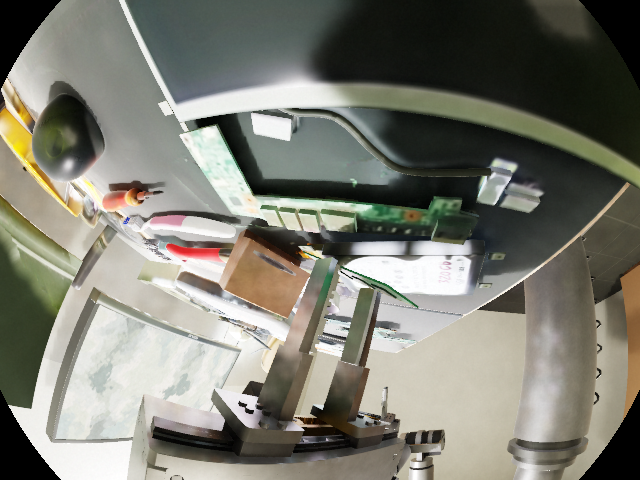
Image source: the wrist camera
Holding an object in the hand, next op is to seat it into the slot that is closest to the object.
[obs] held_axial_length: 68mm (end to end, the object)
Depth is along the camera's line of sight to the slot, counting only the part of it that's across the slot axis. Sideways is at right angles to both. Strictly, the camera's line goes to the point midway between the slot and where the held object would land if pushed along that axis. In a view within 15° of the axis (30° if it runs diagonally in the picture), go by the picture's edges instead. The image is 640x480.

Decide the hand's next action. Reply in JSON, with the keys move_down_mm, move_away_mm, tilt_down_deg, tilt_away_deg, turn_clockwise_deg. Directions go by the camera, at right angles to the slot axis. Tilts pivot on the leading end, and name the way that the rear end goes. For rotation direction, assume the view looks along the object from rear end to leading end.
{"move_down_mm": 11.2, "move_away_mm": -16.3, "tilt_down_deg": -4, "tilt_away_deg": -1, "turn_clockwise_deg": 0}
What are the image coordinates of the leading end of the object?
[320, 262]
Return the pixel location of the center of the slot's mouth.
[275, 263]
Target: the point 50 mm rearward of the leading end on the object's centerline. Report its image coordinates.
[376, 285]
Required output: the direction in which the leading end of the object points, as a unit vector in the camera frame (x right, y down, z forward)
[-0.53, -0.15, 0.84]
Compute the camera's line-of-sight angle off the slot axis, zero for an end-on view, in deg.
25.0°
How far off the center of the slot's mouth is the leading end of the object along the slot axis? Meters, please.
0.0268 m
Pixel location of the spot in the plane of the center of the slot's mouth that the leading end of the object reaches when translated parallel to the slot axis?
[300, 256]
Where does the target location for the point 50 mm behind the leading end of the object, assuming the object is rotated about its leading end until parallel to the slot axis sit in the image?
[377, 279]
